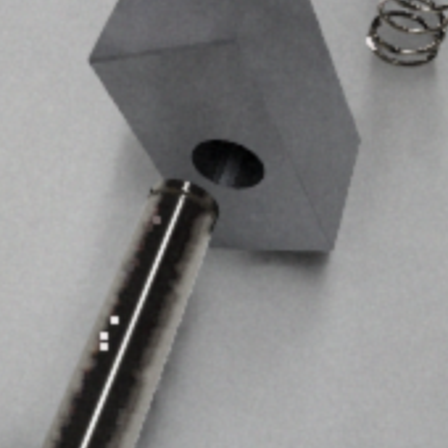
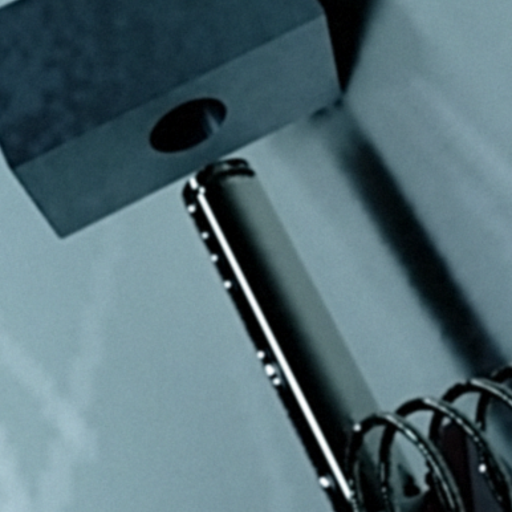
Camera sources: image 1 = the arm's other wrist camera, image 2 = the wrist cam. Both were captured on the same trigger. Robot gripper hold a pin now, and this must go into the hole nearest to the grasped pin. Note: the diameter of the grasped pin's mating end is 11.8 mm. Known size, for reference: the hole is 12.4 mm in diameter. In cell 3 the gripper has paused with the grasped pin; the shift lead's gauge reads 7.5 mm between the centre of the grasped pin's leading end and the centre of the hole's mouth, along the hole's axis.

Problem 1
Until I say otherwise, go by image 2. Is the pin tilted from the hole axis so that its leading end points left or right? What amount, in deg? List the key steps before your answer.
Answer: Leading end at (216, 181)
50 mm back along its center line: (368, 481)
If it were straight, that would be at (375, 478)
The difference has a component of 7.2 px left
At about 7.68 px/mm, that's 7.2 / 7.68 = 0.9 mm
Its back end leans asin(0.9 / 50) = 1° that way, so its leading end points right
=> 1° right
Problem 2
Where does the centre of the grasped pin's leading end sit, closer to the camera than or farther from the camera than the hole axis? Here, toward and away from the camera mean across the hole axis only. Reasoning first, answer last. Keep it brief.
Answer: Image 2: leading end at (216, 181), hole at (188, 125)
Image 1: leading end at (185, 201), hole at (227, 165)
Let g be the gap along the axis, d the offset away from image 2's camera, and s the offset to the right in image 2
s ≈ -0.2 mm
In image 2 it looks 9.2 mm out along the axis: 0.86 g + 0.51 d = 9.2
In image 1 it looks -4.6 mm across the axis (right is positive): -0.81 d + 0.59 s = -4.6
Solving: g = 7.4 mm, d = 5.5 mm
=> Farther
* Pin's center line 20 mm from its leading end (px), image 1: (144, 304)
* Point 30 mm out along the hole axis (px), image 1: (171, 322)
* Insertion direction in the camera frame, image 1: [0.34, -0.80, 0.49]
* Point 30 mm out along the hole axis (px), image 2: (277, 291)
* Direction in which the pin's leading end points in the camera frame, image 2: [-0.44, -0.76, 0.48]
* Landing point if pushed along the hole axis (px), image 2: (195, 142)
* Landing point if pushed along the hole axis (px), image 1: (198, 166)
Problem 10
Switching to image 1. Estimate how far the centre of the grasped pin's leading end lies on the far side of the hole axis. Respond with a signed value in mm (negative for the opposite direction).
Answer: 3.1
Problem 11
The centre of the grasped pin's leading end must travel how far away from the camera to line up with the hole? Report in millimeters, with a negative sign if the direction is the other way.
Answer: -3.1
